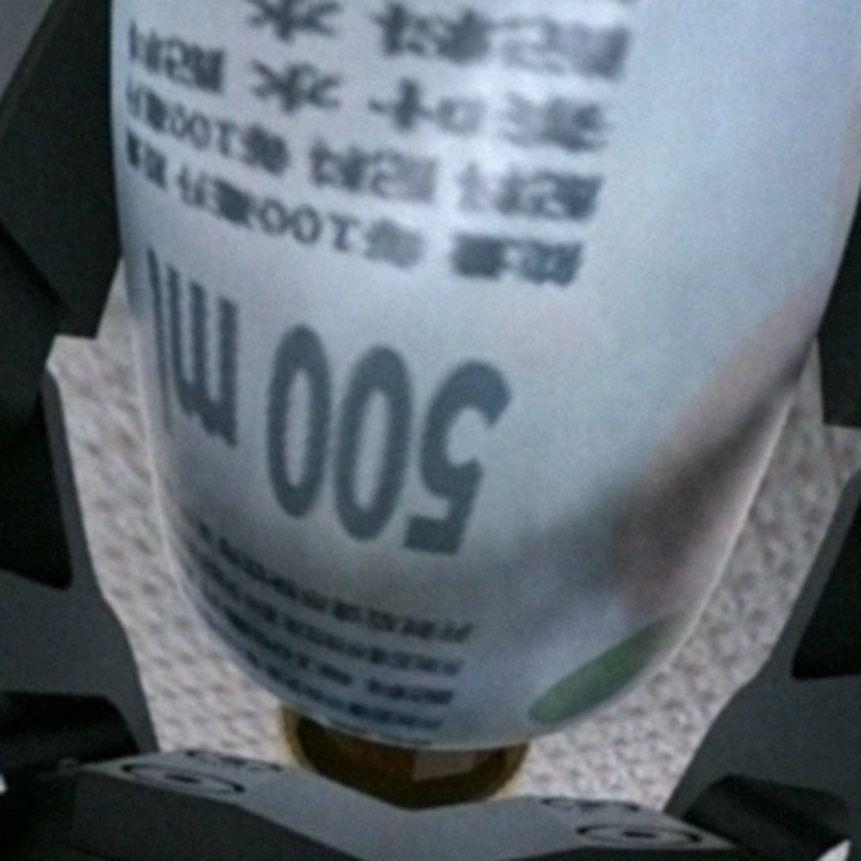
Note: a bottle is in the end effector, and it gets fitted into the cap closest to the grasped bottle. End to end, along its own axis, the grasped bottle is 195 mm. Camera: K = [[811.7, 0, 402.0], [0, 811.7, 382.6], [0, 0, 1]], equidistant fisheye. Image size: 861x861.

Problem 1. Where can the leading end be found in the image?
(419, 680)

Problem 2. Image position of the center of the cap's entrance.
(408, 709)

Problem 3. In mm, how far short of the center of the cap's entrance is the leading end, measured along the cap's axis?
2.3 mm

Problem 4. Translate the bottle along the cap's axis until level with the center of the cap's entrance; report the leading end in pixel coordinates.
(417, 689)

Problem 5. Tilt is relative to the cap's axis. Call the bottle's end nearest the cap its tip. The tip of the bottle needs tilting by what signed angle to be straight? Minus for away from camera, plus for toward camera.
+4°

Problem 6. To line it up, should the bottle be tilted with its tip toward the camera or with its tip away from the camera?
Tilt it 4° with its tip toward the camera.

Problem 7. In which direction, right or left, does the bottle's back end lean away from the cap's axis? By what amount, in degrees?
left, 1 degree

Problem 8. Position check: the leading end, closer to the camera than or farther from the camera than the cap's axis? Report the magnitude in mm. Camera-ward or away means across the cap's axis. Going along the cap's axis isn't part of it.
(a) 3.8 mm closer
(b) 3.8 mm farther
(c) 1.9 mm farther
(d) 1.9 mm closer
b
